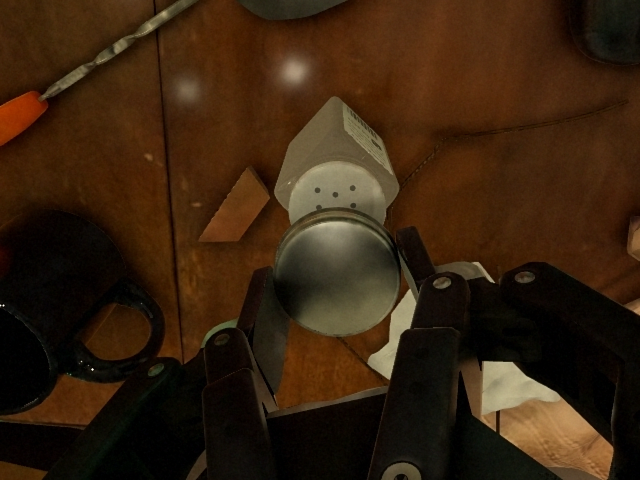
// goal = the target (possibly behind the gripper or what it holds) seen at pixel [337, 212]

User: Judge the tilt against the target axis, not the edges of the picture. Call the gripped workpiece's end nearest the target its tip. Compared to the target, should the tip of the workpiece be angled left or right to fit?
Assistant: Left.
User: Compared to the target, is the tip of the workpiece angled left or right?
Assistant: Right.
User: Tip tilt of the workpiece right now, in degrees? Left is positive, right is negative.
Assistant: -3°
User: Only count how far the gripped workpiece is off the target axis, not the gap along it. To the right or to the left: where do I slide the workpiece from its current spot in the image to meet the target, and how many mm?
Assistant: To the right, 0.7 mm
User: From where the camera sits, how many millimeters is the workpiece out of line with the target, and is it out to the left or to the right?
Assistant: 0.7 mm, to the left
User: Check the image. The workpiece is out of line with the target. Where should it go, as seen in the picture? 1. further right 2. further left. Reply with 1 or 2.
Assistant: 1
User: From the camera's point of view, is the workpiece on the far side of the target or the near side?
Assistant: The far side
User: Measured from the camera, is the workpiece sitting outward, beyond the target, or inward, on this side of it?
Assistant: Outward
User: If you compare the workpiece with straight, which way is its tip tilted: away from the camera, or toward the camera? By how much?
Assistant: Away from the camera, 8 degrees
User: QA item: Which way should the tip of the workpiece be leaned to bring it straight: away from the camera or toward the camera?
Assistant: The tip should be leaned 8° toward the camera.
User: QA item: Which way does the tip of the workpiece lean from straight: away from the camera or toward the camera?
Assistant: The tip leans 8° away from the camera.
